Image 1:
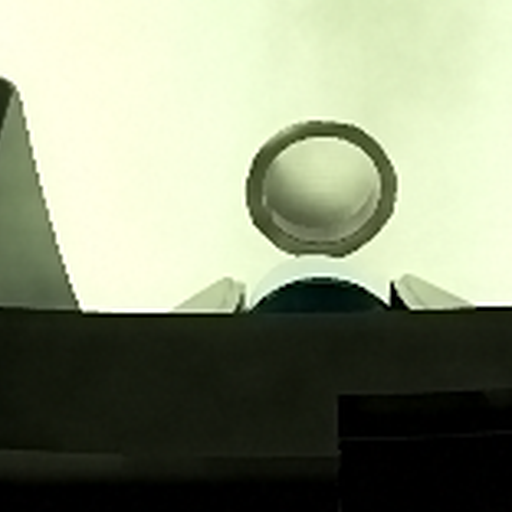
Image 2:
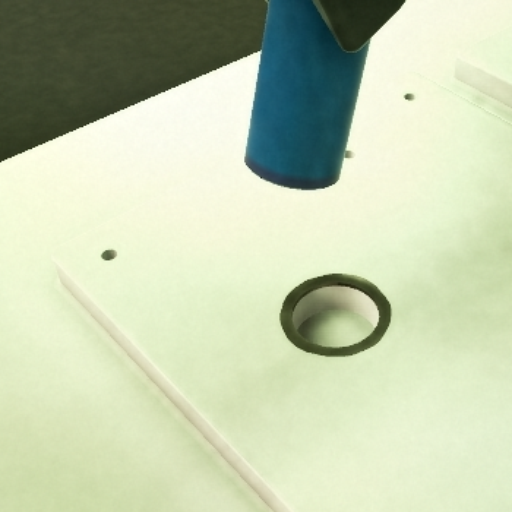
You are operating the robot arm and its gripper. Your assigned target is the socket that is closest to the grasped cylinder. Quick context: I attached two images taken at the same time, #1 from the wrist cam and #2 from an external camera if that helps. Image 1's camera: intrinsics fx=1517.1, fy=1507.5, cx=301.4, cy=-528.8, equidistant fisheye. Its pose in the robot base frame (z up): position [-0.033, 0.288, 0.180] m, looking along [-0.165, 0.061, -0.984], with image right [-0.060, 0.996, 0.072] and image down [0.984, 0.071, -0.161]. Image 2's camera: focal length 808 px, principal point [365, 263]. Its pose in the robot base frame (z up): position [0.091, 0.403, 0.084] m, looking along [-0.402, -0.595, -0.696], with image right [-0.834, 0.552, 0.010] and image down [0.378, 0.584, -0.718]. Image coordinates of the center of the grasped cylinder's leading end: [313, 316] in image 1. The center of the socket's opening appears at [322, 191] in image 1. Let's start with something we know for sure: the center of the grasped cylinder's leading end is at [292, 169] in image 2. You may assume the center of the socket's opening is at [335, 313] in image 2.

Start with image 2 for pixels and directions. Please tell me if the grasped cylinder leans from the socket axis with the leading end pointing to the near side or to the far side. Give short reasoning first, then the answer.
If it were straight, the grasped cylinder would be seen about 53° from end-on
It's seen about 66° from end-on
Its rear end leans 66 - 53 = 13° to the far side, so its leading end points to the near side
Final answer: Near side
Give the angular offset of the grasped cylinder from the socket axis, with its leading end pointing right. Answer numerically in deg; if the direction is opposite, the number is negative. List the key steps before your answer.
Leading end at [292, 169]
20 mm back along its center line: [314, 51]
If it were straight, that would be at [284, 61]
The difference has a component of 29.9 px right
At about 6.64 px/mm, that's 29.9 / 6.64 = 4.5 mm
Its rear end leans asin(4.5 / 20) = 13° that way, so its leading end points left
Final answer: -13
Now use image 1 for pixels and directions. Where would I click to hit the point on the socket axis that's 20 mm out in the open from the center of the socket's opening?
[335, 236]
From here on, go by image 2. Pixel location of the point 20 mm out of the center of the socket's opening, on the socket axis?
[333, 238]
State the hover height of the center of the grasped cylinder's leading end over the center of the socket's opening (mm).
35.5 mm
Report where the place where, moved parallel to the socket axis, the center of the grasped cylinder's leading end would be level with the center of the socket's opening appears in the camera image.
[301, 313]
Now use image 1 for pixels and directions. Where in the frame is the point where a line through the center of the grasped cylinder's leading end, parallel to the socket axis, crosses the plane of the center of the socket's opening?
[294, 225]
